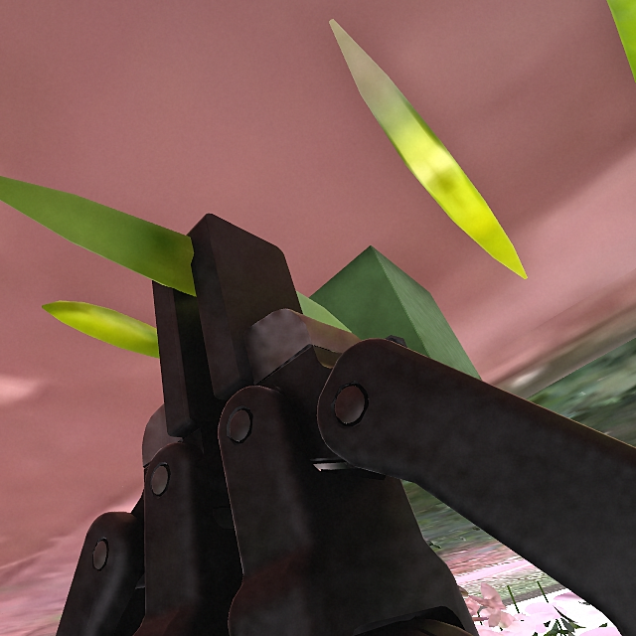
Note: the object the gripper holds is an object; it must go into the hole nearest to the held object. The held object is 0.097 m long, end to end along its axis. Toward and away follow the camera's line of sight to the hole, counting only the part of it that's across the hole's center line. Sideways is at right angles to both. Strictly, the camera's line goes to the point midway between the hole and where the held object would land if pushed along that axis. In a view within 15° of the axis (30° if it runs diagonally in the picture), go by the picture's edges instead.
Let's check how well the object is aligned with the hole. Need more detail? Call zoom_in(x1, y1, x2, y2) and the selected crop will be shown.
zoom_in(270, 280, 410, 420)
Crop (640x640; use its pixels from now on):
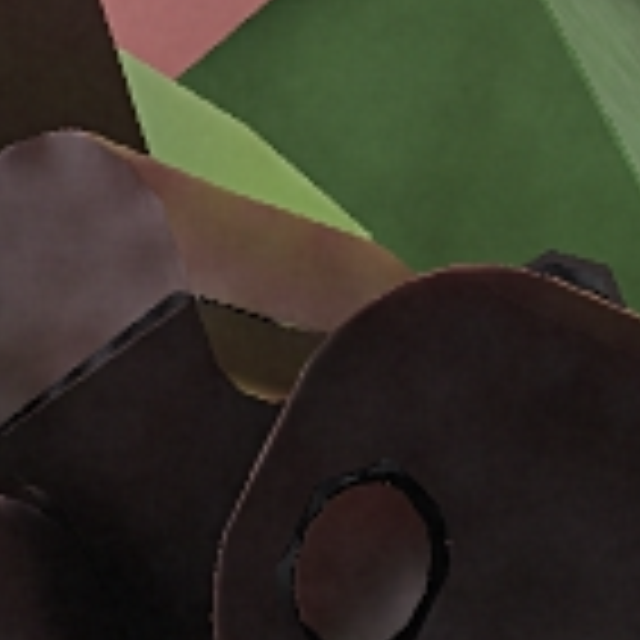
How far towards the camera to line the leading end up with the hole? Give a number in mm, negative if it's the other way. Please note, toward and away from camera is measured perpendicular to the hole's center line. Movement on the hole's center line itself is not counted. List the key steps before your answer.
Leading end at x=367, y=243, hole at x=544, y=341
Gap along the axis ≈ 18.5 mm
Pushed straight in, it lands at x=527, y=331
Its miss has a component of 20.0 px further from the camera
Scale that way ≈ 11.61 px/mm
Offset = 20.0 / 11.61 = 1.7 mm
Answer: +1.7
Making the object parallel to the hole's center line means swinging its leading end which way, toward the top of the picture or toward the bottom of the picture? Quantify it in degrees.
4° down
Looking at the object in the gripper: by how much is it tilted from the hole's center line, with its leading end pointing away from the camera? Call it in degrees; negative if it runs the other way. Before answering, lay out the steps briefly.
If it were straight, the object would be seen about 43° from end-on
It's seen about 38° from end-on
Its back end leans 43 - 38 = 5° nearer to the camera, so its leading end points further from the camera
Answer: +5
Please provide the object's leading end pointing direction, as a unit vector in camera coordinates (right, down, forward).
[0.62, 0.26, 0.74]
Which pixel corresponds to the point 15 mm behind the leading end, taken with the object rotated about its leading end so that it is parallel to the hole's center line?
x=215, y=159
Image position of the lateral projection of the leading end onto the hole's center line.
x=385, y=253
